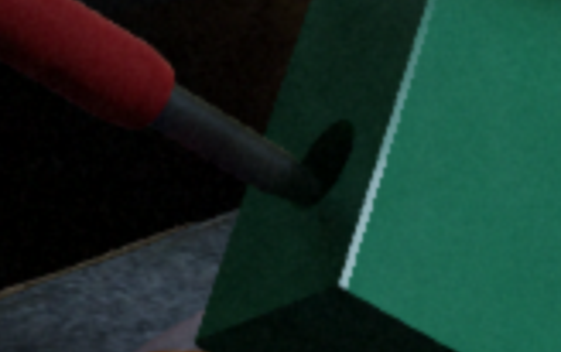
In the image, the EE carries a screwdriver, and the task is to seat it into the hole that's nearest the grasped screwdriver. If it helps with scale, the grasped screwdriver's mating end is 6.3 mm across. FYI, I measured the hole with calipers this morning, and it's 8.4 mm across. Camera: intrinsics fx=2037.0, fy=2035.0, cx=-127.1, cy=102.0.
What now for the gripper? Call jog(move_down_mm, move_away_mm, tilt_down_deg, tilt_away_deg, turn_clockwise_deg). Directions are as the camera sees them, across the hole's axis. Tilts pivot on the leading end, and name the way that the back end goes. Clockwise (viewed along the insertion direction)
jog(-2.4, 4.5, 1, 10, 0)
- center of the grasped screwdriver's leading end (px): (314, 195)
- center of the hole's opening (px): (321, 165)
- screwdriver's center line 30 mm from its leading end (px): (8, 11)
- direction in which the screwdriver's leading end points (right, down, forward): [0.82, 0.46, 0.35]
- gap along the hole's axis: 1.1 mm
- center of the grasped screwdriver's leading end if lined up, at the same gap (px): (310, 158)
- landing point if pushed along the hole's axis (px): (325, 202)
